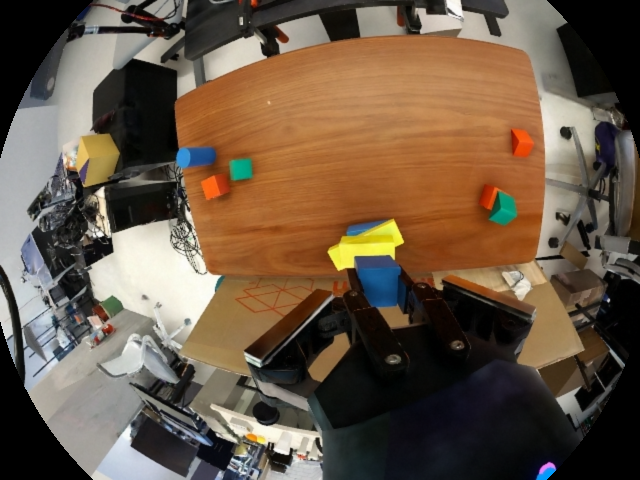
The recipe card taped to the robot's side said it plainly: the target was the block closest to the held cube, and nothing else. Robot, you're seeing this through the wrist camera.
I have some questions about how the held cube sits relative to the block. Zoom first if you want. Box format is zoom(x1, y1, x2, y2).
zoom(290, 180, 440, 330)
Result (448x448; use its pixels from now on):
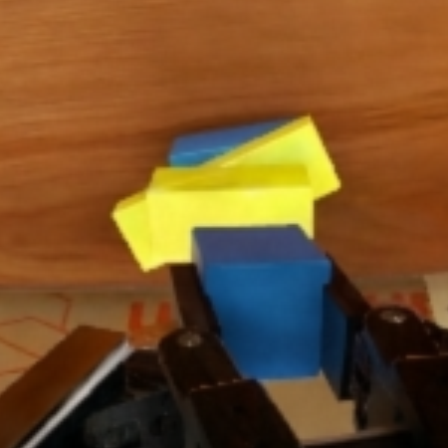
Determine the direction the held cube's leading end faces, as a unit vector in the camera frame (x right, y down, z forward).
[0.03, -0.24, 0.97]
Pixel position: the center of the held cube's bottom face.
[243, 278]
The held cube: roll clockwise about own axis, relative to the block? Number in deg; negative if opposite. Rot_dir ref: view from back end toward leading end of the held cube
3.9
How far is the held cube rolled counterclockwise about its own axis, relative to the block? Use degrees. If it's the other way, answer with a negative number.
-3.9
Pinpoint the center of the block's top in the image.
[230, 227]
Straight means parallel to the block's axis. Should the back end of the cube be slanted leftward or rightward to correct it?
It should be slanted leftward.
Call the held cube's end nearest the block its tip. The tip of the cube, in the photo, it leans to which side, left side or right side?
left
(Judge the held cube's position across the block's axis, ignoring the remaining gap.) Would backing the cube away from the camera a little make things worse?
No
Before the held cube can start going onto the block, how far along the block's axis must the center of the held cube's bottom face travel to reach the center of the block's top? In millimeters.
Hard to tell at this size: roughly 60 to 85 mm. A closer look would help.
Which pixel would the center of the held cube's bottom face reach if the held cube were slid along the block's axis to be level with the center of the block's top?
[245, 191]
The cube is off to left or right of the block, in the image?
Right
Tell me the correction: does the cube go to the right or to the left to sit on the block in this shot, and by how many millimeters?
To the left, 4.8 millimeters
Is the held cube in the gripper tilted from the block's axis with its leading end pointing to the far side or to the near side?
Far side
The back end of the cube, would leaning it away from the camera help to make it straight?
Yes
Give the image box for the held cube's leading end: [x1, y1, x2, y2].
[188, 223, 299, 331]
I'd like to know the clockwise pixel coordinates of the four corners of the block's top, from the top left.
[145, 192], [313, 187], [312, 260], [151, 263]
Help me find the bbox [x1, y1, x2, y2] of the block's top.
[145, 187, 313, 263]
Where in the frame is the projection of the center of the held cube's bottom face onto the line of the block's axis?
[223, 321]
